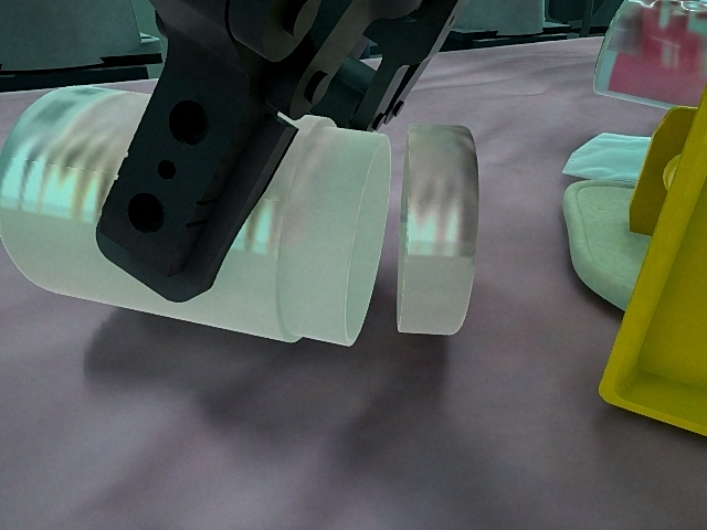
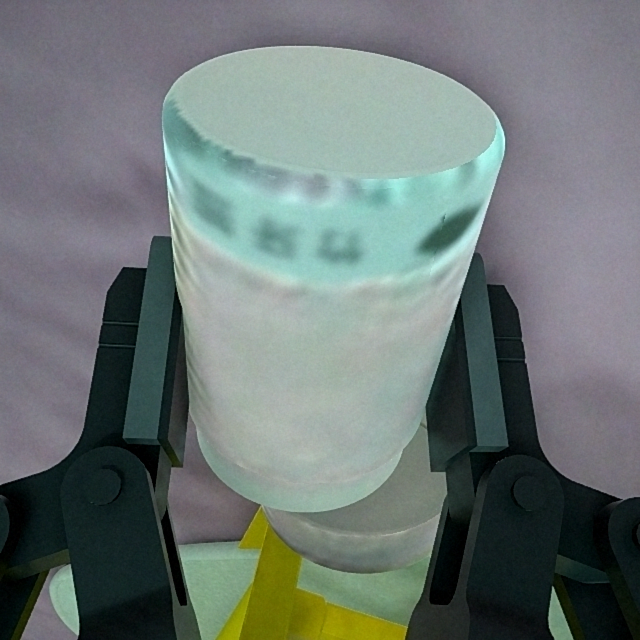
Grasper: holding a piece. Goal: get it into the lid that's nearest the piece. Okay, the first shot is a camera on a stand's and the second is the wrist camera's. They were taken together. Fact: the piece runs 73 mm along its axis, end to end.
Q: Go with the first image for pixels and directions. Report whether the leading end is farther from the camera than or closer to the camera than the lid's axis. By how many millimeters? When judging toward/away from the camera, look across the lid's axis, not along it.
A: 12.9 mm closer
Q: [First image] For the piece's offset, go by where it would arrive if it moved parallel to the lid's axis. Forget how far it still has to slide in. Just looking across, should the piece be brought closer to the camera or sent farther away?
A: farther away
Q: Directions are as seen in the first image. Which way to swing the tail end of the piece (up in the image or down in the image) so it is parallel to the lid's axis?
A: down
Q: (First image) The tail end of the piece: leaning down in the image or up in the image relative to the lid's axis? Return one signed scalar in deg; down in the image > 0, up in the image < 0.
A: -7
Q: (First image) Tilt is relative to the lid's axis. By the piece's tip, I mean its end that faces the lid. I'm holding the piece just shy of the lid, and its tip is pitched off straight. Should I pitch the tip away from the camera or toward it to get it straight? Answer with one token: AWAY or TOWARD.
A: AWAY
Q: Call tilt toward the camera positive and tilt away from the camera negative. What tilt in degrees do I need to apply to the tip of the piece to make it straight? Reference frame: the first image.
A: -6°
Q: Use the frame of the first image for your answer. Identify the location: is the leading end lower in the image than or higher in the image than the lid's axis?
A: lower
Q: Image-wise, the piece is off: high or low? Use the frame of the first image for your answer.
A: Low
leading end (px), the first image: (370, 242)
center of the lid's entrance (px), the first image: (402, 229)
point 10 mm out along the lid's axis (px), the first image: (361, 228)
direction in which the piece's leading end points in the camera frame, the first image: [0.97, 0.18, -0.16]
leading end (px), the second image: (301, 419)
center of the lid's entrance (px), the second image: (361, 442)
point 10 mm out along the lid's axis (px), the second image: (361, 410)
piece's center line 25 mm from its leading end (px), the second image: (310, 338)
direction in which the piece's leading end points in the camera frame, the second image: [-0.09, 0.75, 0.66]
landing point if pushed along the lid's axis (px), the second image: (303, 442)
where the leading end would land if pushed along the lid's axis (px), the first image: (403, 243)
